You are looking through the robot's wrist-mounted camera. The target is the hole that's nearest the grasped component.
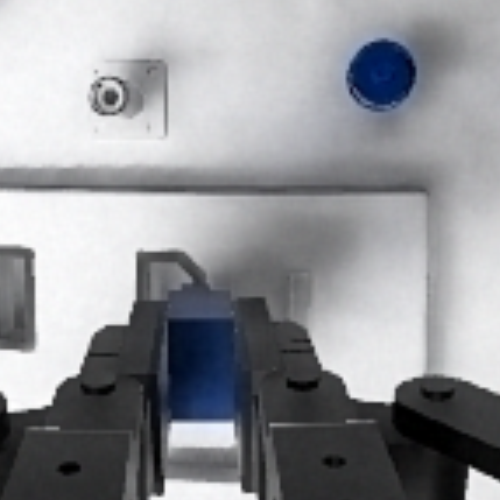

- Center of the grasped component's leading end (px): [200, 320]
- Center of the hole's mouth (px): [170, 305]
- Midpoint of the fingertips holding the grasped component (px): [200, 360]
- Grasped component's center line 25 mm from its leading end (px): [200, 369]

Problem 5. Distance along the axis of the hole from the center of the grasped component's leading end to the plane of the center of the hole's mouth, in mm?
Can't tell exactly from this far: probably 0 to 15 mm. A closer look would help.
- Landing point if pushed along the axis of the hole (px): [202, 318]

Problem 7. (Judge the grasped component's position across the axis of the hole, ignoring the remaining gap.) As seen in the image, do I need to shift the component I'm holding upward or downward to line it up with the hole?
upward

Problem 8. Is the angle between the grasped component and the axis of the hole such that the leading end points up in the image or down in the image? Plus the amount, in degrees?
Up, 9 degrees

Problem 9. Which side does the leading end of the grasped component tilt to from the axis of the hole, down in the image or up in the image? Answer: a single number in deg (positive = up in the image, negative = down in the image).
9

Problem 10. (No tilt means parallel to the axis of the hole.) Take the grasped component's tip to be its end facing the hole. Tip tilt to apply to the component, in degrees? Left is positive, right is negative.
-10°
